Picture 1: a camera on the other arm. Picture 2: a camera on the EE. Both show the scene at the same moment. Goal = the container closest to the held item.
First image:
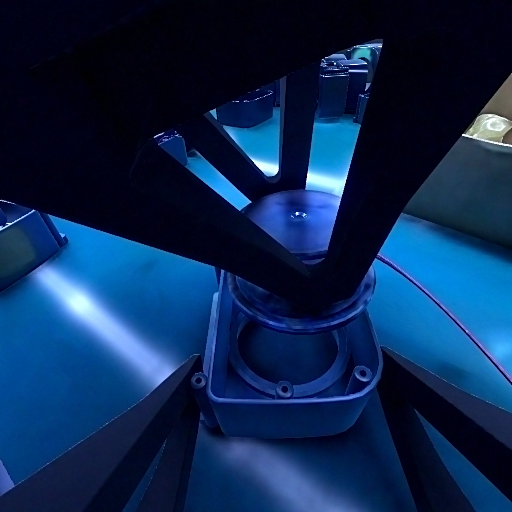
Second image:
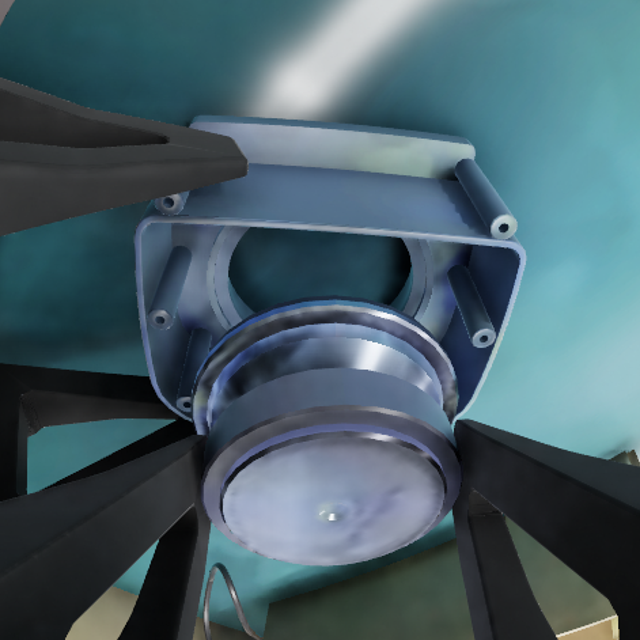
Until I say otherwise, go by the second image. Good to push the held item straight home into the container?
No. Tilt the held item's rear end 2.1° to the far side, pivoting on its leading end. Move the held item 0.0029 m to the near side. Then push it straight in.
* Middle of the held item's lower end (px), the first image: (298, 276)
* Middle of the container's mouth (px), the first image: (289, 301)
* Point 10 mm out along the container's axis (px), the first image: (290, 284)
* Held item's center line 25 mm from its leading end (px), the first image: (298, 219)
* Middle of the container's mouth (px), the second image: (323, 347)
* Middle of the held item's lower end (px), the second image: (324, 405)
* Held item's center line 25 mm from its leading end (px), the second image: (334, 506)
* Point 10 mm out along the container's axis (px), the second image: (325, 379)
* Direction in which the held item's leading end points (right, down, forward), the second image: [-0.03, -0.58, 0.81]
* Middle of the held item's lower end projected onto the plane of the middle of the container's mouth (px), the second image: (322, 357)
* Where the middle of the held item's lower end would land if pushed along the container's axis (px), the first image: (296, 301)
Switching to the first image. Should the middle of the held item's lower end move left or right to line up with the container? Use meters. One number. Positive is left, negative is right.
0.0029
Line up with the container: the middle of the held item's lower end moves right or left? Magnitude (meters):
Left, 0.0029 m
